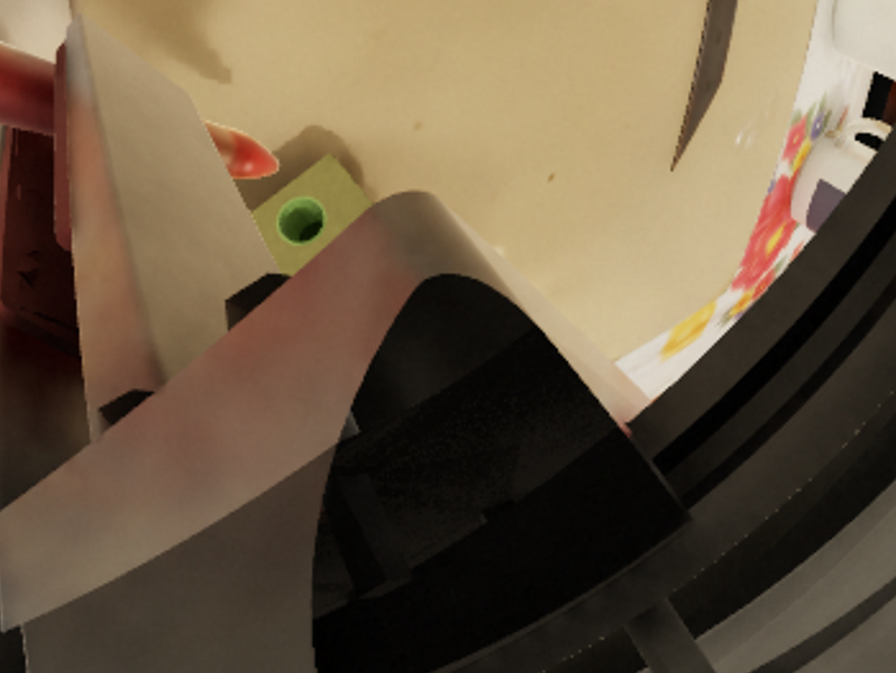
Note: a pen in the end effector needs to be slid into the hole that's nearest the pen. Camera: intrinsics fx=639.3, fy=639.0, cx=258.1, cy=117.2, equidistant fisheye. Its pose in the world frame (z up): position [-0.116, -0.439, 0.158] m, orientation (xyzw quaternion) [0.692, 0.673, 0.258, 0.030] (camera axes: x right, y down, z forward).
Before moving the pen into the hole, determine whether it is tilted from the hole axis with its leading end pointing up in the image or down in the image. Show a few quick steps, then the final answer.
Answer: Leading end at (271, 165)
50 mm back along its center line: (155, 132)
If it were straight, that would be at (185, 55)
The difference has a component of 64.8 px down in the image
At about 4.78 px/mm, that's 64.8 / 4.78 = 13.6 mm
Its back end leans asin(13.6 / 50) = 16° that way, so its leading end points up in the image
Final answer: Up

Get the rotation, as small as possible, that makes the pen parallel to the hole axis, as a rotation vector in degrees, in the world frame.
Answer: [1, -11, -13]

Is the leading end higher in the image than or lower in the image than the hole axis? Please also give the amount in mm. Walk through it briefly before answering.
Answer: Leading end at (271, 165), hole at (301, 220)
Gap along the axis ≈ 32.0 mm
Pushed straight in, it lands at (305, 209)
Its miss has a component of 10.2 px up in the image
Scale that way ≈ 3.24 px/mm
Offset = 10.2 / 3.24 = 3.1 mm
Final answer: 3.1 mm higher

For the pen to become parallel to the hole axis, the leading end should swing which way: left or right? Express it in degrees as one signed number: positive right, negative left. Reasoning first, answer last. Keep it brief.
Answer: Leading end at (271, 165)
50 mm back along its center line: (155, 132)
If it were straight, that would be at (185, 55)
The difference has a component of 30.2 px left
At about 5.09 px/mm, that's 30.2 / 5.09 = 5.9 mm
Its back end leans asin(5.9 / 50) = 7° that way, so its leading end points right
Final answer: -7

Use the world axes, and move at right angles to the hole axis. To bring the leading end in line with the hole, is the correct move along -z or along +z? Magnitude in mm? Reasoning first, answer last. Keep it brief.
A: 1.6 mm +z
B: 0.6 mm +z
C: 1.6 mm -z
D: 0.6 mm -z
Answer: Move right ≈ -1.5 mm, along [-0.30, 0.82, 0.48]
Move down in the image ≈ 3.1 mm, along [0.61, -0.23, 0.76]
z: -1.5 × 0.48 + 3.1 × 0.76 = 1.6 mm
Final answer: A
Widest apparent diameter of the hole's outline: 46 px
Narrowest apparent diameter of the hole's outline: 41 px
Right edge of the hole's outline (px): (323, 217)
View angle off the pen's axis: 25 degrees
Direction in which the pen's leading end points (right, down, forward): [0.43, 0.19, 0.89]
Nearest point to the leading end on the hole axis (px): (265, 178)
